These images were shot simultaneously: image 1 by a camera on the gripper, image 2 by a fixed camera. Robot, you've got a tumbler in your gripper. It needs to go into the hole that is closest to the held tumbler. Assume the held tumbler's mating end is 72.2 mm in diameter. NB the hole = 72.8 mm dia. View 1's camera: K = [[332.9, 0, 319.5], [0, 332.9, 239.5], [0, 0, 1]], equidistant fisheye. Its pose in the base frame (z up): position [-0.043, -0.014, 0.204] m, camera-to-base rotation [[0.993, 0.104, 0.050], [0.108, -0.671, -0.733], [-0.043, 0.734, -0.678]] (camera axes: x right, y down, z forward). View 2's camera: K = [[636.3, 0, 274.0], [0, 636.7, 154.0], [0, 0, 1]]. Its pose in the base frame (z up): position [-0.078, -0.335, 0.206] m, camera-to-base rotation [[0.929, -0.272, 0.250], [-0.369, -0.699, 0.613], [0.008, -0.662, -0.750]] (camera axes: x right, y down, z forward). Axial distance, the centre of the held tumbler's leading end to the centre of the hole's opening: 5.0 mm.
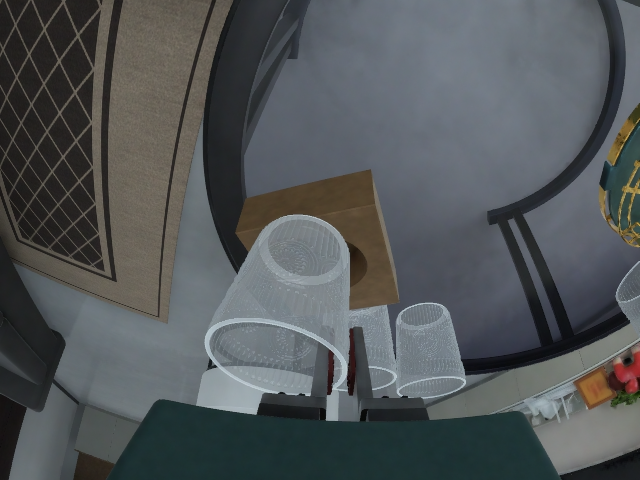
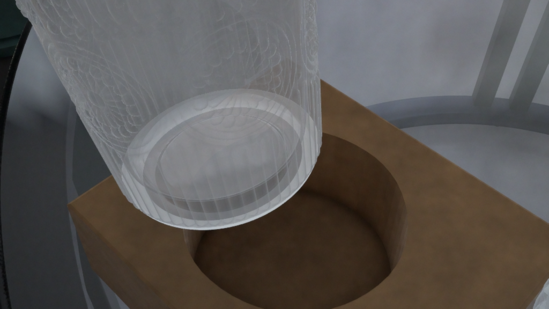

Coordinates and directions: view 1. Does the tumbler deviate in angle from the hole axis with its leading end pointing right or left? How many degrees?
5.7° right
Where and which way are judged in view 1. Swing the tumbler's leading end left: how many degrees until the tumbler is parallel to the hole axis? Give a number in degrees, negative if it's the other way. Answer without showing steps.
+5.7
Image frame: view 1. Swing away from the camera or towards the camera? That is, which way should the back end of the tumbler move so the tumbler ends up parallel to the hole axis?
Away
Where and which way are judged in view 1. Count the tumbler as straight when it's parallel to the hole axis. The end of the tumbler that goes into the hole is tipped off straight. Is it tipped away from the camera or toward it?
away
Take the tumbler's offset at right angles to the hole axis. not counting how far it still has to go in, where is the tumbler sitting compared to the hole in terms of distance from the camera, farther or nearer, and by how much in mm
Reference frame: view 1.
nearer, 25.9 mm
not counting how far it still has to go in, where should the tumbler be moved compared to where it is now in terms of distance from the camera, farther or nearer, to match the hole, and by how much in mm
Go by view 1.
farther, 25.9 mm
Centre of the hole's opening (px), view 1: (322, 267)
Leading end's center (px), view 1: (303, 249)
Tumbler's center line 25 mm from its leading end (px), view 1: (297, 273)
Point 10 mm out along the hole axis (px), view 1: (321, 277)
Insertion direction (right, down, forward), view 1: [0.04, -0.73, 0.68]
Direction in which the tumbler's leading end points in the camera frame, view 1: [0.13, -0.62, 0.78]
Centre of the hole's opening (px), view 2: (294, 210)
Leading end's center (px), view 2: (221, 159)
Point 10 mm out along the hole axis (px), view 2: (295, 191)
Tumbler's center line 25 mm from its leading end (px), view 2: (205, 100)
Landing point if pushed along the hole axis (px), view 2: (222, 168)
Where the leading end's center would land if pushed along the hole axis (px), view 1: (304, 244)
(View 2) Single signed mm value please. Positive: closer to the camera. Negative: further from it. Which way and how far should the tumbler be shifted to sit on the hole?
18.2
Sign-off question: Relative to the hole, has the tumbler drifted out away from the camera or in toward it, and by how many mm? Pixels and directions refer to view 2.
Out away from the camera, 18.2 mm
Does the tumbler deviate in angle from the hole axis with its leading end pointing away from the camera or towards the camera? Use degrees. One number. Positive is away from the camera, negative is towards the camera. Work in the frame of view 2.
-5.6
